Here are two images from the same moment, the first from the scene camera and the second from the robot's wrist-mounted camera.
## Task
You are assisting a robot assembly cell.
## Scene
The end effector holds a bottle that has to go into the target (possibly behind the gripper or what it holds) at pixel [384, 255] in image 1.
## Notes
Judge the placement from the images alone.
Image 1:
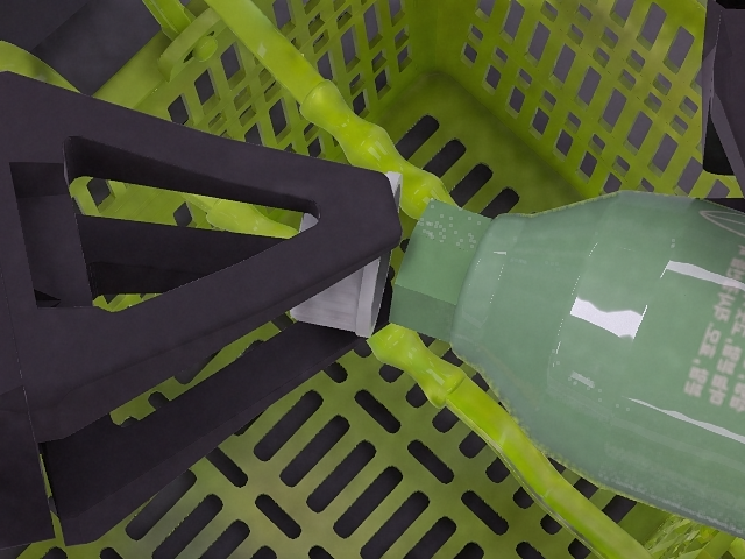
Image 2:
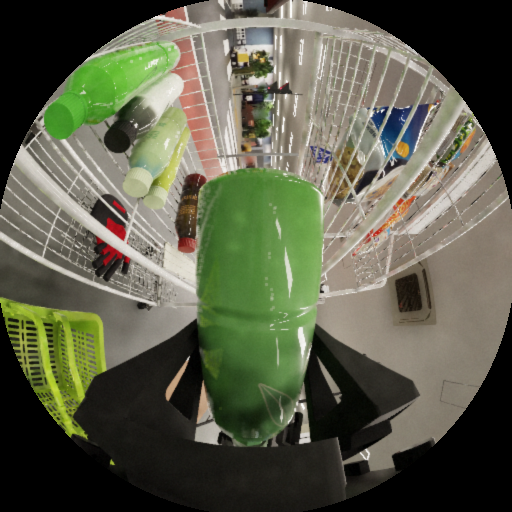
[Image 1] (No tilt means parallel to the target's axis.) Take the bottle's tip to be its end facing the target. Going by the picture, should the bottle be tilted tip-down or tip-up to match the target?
tip-down
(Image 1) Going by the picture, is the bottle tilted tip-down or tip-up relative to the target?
tip-up
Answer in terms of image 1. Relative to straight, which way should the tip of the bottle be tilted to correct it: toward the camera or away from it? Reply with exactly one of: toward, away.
toward
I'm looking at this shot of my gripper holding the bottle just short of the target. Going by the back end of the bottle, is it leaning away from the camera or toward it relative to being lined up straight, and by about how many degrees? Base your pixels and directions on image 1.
Toward the camera, 8°
